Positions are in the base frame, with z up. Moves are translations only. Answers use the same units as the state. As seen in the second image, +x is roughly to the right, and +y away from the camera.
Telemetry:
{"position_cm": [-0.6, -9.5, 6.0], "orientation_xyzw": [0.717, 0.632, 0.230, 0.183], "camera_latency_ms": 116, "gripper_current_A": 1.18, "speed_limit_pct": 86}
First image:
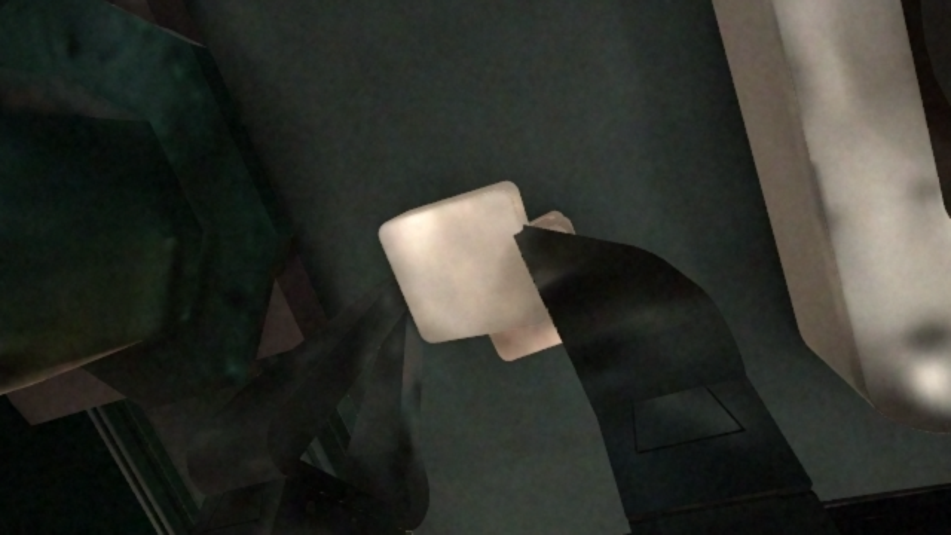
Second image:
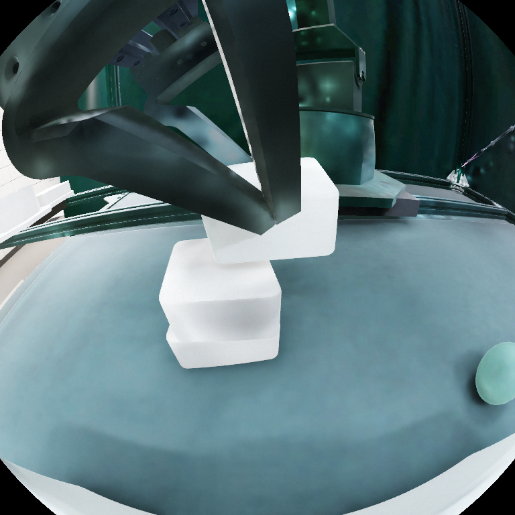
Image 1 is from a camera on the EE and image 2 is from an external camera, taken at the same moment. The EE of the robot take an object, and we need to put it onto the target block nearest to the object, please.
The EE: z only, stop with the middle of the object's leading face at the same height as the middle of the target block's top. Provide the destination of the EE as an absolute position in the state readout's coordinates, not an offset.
[-0.6, -9.5, 5.3]
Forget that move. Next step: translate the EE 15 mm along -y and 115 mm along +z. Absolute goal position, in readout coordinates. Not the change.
[-0.6, -11.0, 17.5]
